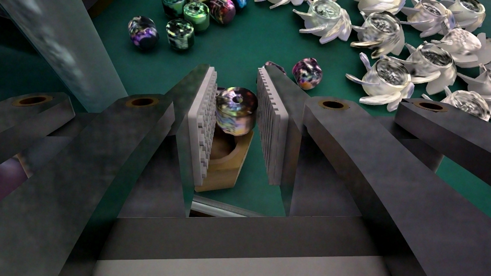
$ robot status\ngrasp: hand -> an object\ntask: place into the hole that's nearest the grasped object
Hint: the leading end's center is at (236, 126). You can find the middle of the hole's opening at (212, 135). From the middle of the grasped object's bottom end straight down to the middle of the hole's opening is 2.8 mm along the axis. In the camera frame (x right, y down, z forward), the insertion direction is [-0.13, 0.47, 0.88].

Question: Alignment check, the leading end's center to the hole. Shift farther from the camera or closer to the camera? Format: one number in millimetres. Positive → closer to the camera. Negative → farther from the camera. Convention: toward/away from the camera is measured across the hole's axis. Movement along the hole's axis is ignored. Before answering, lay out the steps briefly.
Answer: Leading end at (236, 126), hole at (212, 135)
Gap along the axis ≈ 2.8 mm
Pushed straight in, it lands at (235, 128)
Its miss has a component of 8.8 px farther from the camera
Scale that way ≈ 1.8 px/mm
Offset = 8.8 / 1.8 = 4.9 mm
Answer: +4.9
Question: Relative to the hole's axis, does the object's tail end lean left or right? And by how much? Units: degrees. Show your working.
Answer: Leading end at (236, 126)
10 mm back along its center line: (236, 110)
If it were straight, that would be at (238, 114)
The difference has a component of 1.7 px left
At about 2.24 px/mm, that's 1.7 / 2.24 = 0.8 mm
Its tail end leans asin(0.8 / 10) = 5° that way, so its leading end points right
Answer: 5 degrees left
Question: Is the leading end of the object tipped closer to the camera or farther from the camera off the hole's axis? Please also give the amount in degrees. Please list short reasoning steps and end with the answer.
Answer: If it were straight, the object would be seen about 31° from end-on
It's seen about 43° from end-on
Its tail end leans 43 - 31 = 12° farther from the camera, so its leading end points closer to the camera
Answer: 12 degrees closer
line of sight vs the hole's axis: 28 degrees
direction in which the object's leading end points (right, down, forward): [-0.06, 0.65, 0.76]
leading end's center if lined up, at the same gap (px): (212, 132)
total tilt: 13 degrees
